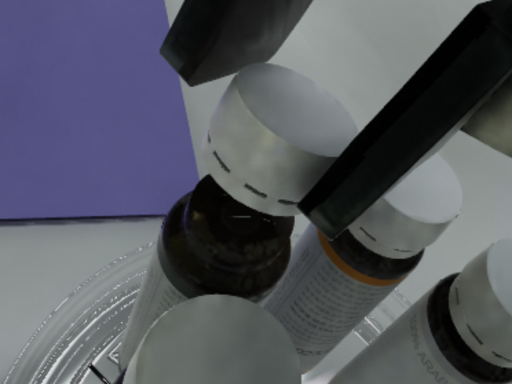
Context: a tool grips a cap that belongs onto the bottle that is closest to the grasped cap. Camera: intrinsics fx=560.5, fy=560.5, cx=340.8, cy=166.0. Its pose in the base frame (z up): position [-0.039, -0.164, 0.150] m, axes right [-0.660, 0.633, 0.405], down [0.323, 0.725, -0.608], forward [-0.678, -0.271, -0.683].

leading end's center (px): [261, 168]
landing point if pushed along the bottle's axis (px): [245, 200]

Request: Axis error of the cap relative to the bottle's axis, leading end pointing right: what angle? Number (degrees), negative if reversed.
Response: -4.6

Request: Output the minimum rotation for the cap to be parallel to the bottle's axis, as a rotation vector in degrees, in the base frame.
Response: [-2, 12, 0]

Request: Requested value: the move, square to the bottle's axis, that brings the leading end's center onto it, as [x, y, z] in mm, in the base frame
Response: [1.3, 1.5, 0.0]

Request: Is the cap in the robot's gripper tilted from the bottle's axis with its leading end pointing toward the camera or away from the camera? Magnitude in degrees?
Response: toward, 11.8°

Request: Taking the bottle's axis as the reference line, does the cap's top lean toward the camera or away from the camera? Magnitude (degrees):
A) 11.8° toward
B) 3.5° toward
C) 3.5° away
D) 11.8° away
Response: D

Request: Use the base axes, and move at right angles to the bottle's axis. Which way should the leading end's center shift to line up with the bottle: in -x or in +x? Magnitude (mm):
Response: +x, 1.3 mm
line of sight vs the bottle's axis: 38.2°
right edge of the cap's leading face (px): [315, 200]
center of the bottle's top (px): [244, 209]
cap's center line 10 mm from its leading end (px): [290, 123]
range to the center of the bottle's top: 9.8 cm

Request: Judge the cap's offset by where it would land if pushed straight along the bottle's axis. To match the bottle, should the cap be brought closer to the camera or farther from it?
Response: Closer

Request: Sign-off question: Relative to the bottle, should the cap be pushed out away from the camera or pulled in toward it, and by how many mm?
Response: In toward the camera, 1.8 mm
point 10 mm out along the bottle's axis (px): [262, 174]
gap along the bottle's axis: 9.2 mm
